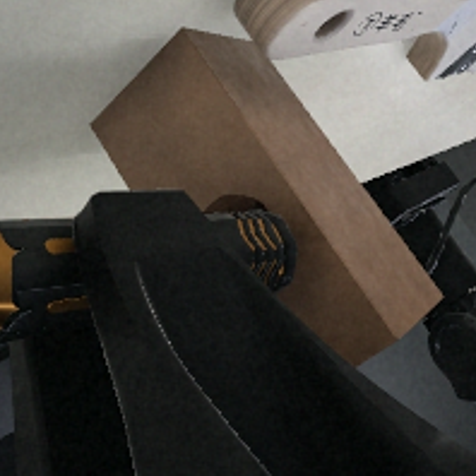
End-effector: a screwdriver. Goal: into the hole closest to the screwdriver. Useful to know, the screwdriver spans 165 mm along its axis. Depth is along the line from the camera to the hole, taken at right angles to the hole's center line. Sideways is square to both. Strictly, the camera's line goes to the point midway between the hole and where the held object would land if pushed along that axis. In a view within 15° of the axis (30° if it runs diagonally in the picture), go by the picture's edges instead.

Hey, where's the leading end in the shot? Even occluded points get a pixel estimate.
(265, 253)
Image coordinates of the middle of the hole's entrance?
(237, 244)
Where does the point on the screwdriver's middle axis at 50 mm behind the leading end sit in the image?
(73, 272)
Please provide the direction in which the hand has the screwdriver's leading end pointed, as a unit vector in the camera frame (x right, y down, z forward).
[0.66, 0.07, 0.75]
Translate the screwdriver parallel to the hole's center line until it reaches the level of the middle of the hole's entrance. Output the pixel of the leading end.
(275, 249)
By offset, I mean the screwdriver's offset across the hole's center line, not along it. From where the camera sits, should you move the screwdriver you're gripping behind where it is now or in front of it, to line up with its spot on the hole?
Behind
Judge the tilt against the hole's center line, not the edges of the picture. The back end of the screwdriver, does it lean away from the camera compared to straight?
Yes
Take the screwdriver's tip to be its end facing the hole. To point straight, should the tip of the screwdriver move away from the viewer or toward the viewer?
away
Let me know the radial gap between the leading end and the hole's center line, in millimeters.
9.9 mm
